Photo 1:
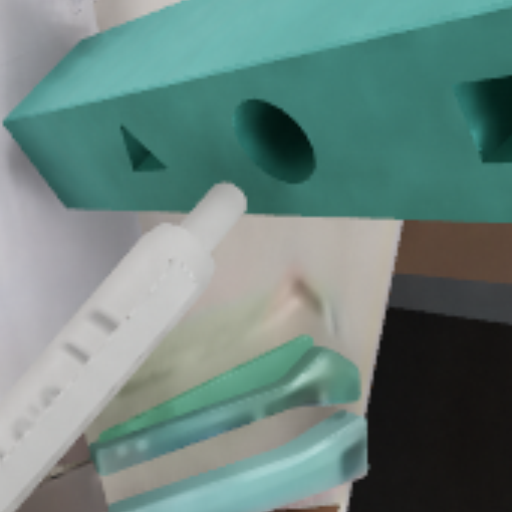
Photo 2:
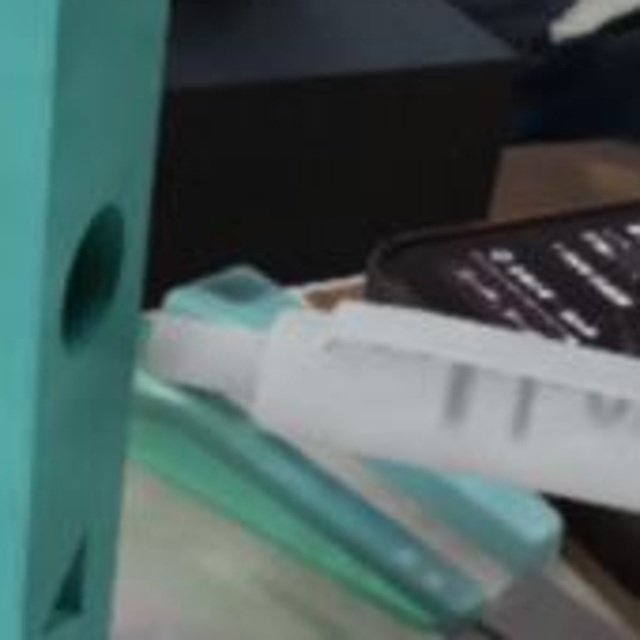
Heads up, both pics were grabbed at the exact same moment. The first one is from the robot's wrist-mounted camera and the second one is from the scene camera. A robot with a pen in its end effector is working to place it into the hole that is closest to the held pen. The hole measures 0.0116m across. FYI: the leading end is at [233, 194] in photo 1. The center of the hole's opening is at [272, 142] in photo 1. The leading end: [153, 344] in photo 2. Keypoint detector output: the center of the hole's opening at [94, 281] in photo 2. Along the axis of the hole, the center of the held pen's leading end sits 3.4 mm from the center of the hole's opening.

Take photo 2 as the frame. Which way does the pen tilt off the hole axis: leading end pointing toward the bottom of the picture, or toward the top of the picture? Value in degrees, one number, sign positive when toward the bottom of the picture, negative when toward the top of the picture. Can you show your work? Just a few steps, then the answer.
Leading end at [153, 344]
30 mm back along its center line: [537, 425]
If it were straight, that would be at [532, 447]
The difference has a component of 22.3 px toward the top of the picture
At about 13.05 px/mm, that's 22.3 / 13.05 = 1.7 mm
Its tail end leans asin(1.7 / 30) = 3° that way, so its leading end points toward the bottom of the picture
Answer: 3
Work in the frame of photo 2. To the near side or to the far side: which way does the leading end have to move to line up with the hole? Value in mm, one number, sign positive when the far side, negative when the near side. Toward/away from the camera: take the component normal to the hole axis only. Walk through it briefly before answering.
Photo 2: leading end at [153, 344], hole at [94, 281]
Photo 1: leading end at [233, 194], hole at [272, 142]
Let g be the gap along the axis, d the offset away from photo 2's camera, and s the offset downward in photo 2
s ≈ 3.4 mm
In photo 2 it looks 5.4 mm out along the axis: 0.96 g + 0.29 d = 5.4
In photo 1 it looks 0.9 mm across the axis (right is positive): 0.52 d - 0.86 s = 0.9
Solving: g = 3.4 mm, d = 7.4 mm
Answer: -7.4
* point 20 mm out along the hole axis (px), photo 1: [150, 268]
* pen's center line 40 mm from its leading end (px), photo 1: [23, 437]
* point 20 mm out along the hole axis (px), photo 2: [361, 353]
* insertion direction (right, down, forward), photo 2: [-0.96, -0.26, 0.00]
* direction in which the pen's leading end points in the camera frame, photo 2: [-0.98, -0.21, -0.02]
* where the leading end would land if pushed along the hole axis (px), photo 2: [110, 332]
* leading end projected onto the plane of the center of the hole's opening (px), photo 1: [252, 174]
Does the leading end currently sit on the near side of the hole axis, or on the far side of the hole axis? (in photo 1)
far side
